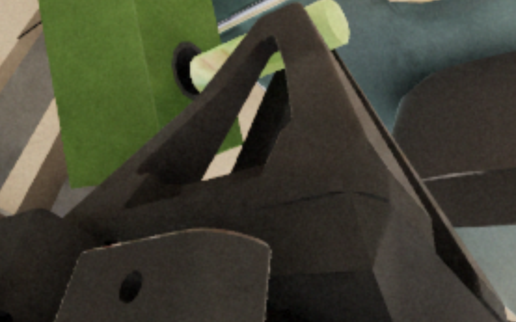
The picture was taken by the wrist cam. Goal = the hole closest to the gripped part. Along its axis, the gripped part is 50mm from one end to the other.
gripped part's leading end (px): [201, 77]
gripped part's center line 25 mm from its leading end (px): [264, 50]
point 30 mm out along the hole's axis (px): [266, 49]
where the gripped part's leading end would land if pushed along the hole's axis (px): [184, 81]
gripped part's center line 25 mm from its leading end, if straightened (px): [267, 59]
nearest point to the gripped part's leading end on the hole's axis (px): [208, 65]
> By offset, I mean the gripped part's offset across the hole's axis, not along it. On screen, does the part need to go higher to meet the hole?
Yes
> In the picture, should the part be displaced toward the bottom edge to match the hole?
No
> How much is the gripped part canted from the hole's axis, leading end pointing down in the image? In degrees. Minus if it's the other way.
6
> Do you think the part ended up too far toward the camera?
Yes
